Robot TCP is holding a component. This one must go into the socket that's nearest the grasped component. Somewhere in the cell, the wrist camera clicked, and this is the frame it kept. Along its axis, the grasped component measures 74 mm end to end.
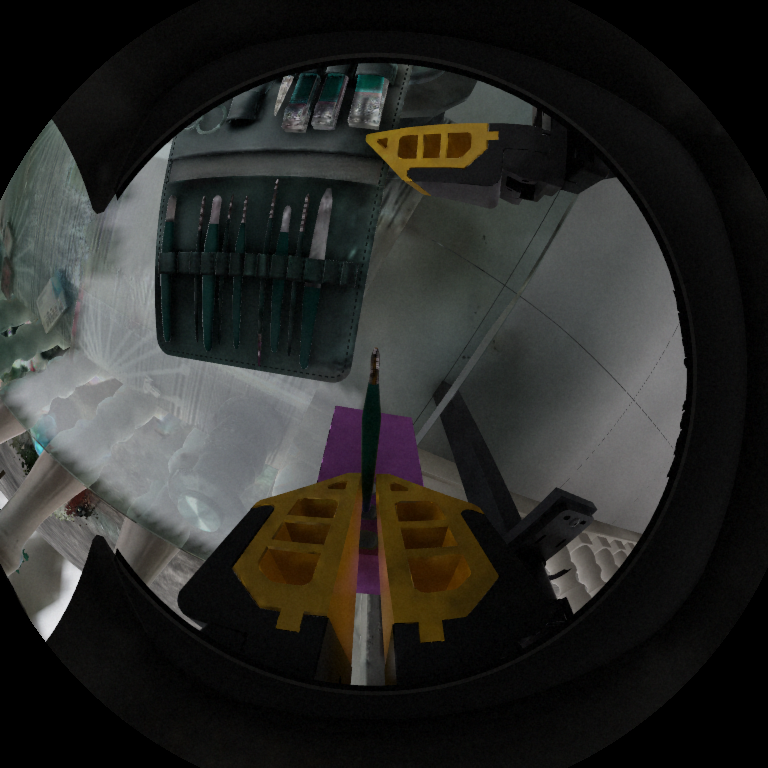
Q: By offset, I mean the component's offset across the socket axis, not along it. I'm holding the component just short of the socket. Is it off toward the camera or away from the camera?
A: It's off toward the camera.
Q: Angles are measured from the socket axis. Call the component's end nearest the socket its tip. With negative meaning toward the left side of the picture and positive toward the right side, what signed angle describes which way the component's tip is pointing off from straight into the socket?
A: +4°
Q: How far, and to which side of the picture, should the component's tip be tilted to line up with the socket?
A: 4° to the left
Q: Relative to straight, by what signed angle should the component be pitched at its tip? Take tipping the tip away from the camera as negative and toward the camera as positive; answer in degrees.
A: +14°
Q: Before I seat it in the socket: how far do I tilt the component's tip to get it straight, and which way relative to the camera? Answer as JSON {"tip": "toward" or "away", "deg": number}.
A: {"tip": "toward", "deg": 14}
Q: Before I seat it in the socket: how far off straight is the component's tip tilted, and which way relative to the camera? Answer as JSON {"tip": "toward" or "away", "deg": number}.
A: {"tip": "away", "deg": 14}
